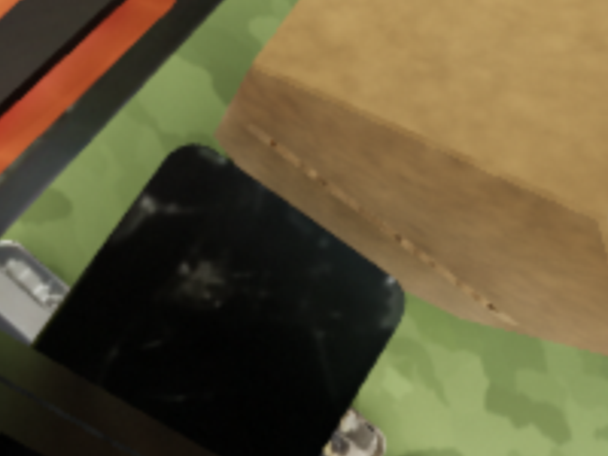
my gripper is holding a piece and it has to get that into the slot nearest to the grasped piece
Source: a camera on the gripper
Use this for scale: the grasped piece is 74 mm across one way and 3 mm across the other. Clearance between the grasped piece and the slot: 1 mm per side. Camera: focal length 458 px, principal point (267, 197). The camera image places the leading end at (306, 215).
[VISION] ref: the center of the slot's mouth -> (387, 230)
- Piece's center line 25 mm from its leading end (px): (251, 298)
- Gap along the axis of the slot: 8.5 mm
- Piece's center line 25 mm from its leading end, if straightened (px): (251, 298)
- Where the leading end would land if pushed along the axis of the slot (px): (323, 188)
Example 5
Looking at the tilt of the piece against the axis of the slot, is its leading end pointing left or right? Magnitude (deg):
0°
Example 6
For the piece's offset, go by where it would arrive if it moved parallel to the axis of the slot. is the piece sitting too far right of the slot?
no
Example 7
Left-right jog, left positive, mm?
-19.5 mm
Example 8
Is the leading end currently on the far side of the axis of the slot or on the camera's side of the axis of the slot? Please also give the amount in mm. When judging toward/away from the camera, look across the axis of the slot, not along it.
Can't tell exactly from this view: probably between 4.0 mm to the camera's side and 8.0 mm to the far side. A closer look or another angle would help.
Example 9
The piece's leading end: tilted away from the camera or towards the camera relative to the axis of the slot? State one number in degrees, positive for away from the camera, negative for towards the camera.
-4
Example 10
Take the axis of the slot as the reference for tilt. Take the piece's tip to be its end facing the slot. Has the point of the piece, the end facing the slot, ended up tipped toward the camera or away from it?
Toward the camera
